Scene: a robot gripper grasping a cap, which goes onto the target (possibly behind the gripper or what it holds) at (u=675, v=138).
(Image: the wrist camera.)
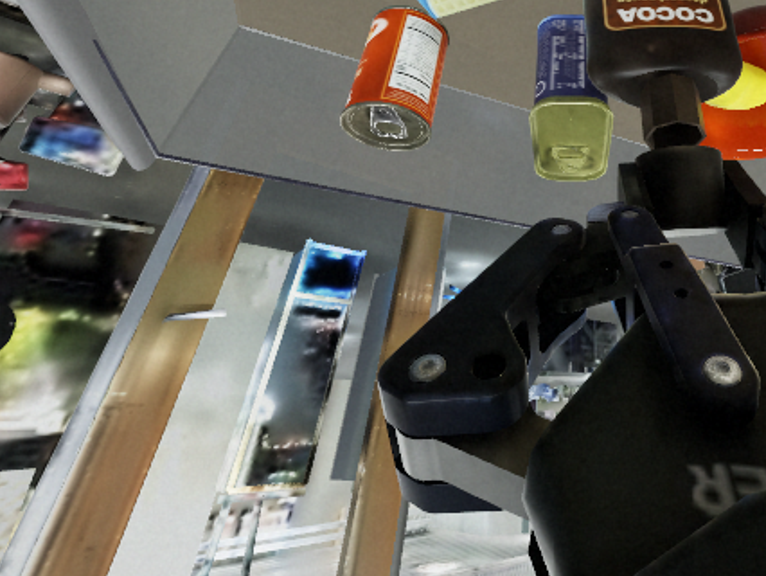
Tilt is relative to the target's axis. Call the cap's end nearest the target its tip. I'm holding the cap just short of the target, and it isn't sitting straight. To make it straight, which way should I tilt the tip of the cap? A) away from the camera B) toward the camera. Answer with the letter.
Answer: A
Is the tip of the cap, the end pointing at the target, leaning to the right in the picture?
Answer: Yes
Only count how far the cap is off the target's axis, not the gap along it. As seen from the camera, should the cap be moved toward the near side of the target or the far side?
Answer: far
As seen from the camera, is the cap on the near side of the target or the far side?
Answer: near
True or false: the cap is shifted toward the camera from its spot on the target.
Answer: True
